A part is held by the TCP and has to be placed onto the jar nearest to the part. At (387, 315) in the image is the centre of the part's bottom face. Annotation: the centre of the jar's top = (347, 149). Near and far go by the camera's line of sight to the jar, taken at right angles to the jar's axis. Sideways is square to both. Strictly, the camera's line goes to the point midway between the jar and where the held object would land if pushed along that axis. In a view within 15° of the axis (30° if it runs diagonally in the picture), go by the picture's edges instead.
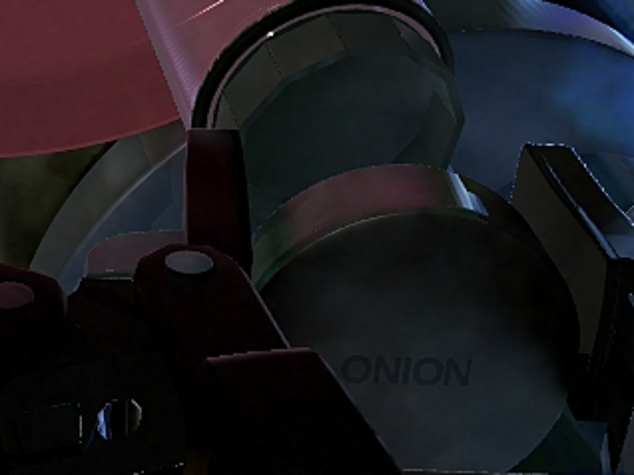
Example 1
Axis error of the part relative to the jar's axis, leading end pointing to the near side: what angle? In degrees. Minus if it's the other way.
-21.4
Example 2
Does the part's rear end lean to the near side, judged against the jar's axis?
yes
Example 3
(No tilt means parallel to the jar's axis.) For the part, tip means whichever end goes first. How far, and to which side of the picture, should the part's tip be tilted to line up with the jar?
3.9° to the left
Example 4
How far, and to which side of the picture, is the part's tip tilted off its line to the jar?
3.9° to the right
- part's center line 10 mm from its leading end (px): (401, 356)
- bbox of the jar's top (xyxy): [228, 47, 463, 240]
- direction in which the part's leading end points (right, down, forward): [-0.04, -0.41, 0.91]
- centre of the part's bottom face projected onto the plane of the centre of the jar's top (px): (311, 165)
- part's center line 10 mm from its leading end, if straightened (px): (416, 373)
